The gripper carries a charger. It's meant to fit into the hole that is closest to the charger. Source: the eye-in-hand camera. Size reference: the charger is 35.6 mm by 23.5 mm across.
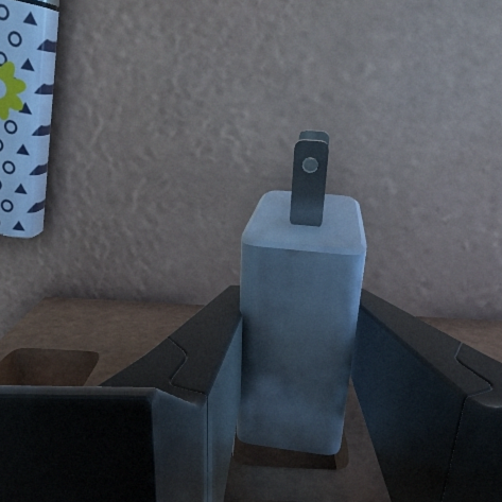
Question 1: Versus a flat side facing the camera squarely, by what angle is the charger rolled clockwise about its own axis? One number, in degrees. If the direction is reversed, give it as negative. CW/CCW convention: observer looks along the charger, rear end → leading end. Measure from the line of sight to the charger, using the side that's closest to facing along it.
1
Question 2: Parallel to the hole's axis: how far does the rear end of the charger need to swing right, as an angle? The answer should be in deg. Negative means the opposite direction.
0
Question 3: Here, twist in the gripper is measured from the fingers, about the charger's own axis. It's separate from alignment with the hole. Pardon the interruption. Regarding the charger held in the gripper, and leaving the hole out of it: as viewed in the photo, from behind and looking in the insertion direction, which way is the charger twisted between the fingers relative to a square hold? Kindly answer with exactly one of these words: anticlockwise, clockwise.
clockwise
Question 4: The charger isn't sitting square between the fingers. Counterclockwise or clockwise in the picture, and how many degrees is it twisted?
Clockwise, 10°
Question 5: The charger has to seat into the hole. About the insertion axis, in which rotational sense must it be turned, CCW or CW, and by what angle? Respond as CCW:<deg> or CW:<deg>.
CCW:7
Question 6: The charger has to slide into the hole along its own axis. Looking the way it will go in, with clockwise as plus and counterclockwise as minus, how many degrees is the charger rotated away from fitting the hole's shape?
+7°
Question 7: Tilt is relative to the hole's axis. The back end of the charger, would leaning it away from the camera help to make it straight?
Yes
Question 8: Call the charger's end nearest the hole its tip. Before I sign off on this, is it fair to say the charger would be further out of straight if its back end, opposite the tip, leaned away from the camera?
No
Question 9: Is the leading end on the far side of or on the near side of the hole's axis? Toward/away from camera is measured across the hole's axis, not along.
Far side
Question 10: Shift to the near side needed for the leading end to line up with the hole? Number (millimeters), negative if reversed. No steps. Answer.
1.5
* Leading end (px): (293, 394)
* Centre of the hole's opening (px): (287, 405)
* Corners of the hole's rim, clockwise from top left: (240, 358), (329, 363), (353, 470), (229, 464)
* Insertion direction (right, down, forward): [-0.06, 0.95, 0.30]
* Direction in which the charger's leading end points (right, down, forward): [-0.04, 0.94, 0.35]
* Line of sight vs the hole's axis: 51°
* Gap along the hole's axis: 2.2 mm
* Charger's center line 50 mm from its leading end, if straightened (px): (310, 201)
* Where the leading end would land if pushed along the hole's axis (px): (292, 402)
